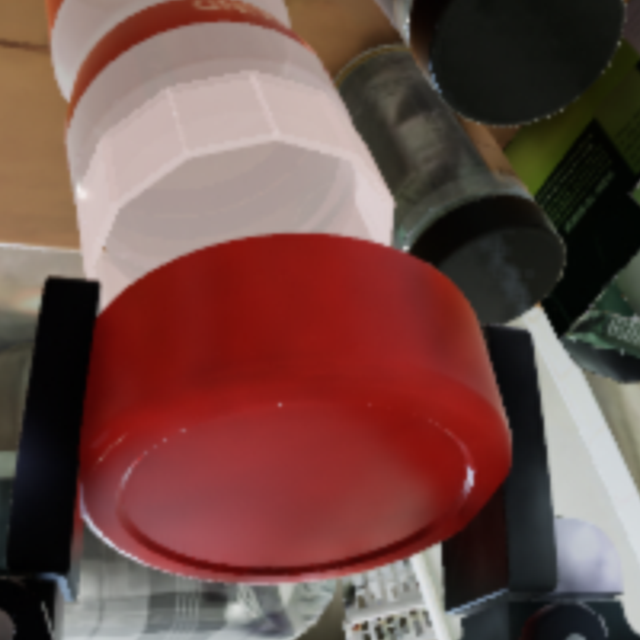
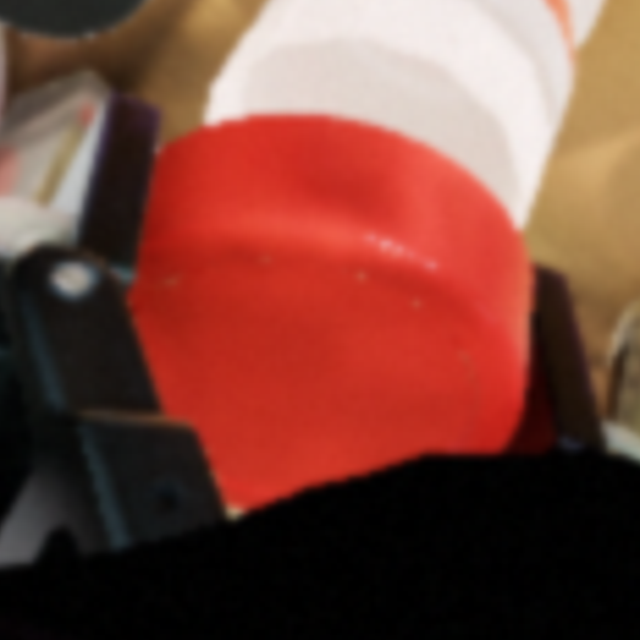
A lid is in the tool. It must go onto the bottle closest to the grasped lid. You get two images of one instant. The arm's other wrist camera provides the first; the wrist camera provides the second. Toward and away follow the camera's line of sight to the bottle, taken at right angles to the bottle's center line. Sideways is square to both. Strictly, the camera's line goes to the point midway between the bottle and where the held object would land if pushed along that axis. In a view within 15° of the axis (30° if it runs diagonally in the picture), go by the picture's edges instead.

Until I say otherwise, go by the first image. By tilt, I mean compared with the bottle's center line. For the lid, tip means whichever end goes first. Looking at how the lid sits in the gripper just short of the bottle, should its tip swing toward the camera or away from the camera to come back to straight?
Its tip should swing 5° toward the camera.
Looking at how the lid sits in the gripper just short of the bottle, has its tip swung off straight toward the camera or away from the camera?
Its tip has swung 5° away from the camera.
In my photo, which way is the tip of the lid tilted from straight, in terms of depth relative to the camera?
Away from the camera
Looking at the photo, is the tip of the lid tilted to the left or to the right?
To the right.
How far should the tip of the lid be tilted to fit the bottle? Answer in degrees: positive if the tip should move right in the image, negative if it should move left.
-9°
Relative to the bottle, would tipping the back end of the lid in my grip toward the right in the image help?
Yes
